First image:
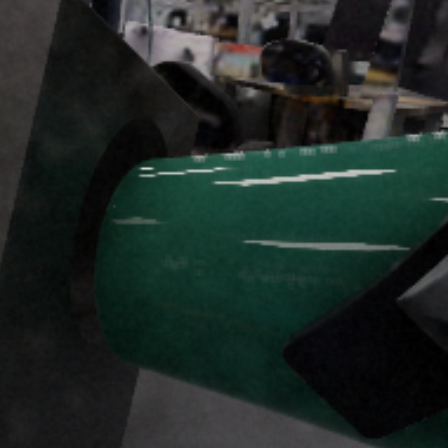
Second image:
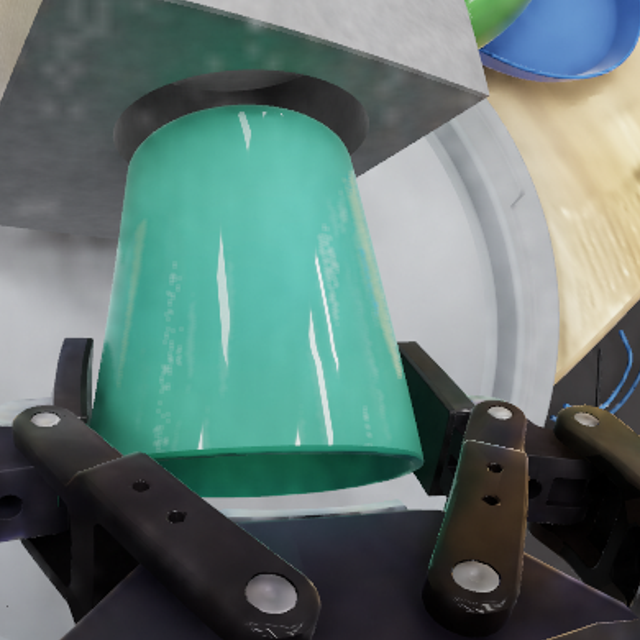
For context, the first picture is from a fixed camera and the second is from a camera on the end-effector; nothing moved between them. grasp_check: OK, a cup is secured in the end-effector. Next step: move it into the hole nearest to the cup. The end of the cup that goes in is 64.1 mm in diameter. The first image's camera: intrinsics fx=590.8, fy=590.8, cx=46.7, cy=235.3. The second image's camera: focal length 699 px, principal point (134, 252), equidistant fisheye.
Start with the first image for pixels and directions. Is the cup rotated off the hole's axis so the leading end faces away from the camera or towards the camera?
Away
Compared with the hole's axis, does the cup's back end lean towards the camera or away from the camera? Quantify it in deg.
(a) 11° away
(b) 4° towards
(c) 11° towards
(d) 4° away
b
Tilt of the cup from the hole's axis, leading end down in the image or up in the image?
Down
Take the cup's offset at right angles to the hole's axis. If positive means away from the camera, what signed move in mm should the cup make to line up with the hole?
-3.5 mm
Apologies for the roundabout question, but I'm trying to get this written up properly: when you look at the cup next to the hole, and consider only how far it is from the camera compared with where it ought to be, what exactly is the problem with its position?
It's too far from the camera
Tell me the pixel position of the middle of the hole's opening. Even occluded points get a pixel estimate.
(126, 232)
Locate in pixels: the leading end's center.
(135, 258)
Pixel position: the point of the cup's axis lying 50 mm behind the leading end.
(322, 283)
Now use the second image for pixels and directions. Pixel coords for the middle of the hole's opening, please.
(241, 138)
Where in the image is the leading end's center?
(241, 162)
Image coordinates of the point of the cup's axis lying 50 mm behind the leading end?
(248, 345)
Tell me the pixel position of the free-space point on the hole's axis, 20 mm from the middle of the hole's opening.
(246, 211)
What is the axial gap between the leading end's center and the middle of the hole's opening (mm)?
3.5 mm
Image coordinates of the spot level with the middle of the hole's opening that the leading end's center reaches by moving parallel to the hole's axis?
(240, 150)
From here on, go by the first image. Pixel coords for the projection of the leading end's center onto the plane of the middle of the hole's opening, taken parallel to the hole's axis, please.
(124, 255)
